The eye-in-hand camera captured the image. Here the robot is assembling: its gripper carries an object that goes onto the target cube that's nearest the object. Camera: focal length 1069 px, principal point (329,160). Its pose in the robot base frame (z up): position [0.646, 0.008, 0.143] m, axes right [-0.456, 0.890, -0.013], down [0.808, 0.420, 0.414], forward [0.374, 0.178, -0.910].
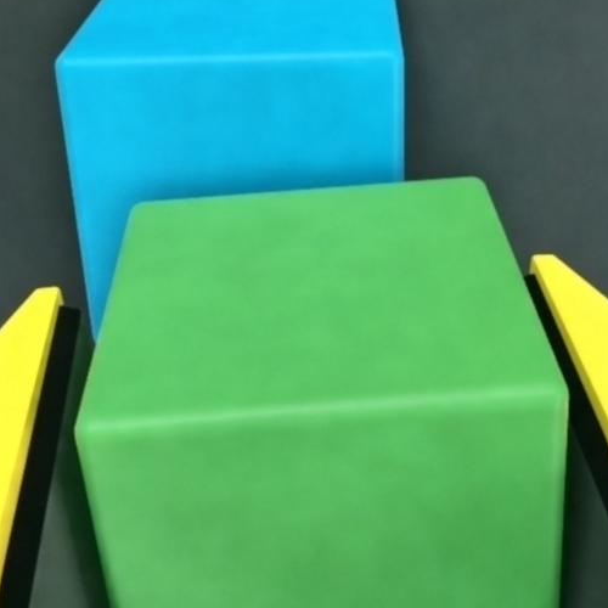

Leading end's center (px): (318,332)
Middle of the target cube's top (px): (237,212)
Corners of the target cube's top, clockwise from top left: (48,56), (405,48), (405,349), (91,354)
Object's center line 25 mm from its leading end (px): (332,538)
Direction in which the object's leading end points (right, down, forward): [-0.05, -0.43, 0.90]
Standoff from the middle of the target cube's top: 0.004 m
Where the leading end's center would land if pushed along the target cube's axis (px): (319,306)
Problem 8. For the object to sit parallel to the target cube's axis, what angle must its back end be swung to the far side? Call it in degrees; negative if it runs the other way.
-0.3
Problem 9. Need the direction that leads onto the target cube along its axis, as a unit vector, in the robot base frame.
[0.00, 0.00, -1.00]
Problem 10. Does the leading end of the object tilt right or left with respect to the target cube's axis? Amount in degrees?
Left, 3.6°
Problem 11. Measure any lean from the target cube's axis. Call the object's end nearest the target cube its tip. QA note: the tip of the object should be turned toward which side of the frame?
Right
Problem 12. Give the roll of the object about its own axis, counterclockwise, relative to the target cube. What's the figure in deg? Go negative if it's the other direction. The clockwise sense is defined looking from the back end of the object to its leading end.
1.9
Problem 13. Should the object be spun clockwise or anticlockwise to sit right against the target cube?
clockwise
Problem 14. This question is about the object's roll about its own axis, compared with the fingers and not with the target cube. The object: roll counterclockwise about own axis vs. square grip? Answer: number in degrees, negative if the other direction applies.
1.3
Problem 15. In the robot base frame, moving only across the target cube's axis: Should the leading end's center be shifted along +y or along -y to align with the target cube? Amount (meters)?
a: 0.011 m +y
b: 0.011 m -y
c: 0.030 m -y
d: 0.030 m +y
b
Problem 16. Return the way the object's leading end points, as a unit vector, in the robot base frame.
[0.02, -0.06, -1.00]
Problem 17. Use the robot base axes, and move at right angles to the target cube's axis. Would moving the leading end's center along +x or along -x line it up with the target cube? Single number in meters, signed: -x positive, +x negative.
0.006
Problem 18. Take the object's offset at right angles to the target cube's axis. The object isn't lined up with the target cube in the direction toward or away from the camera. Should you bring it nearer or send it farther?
Nearer
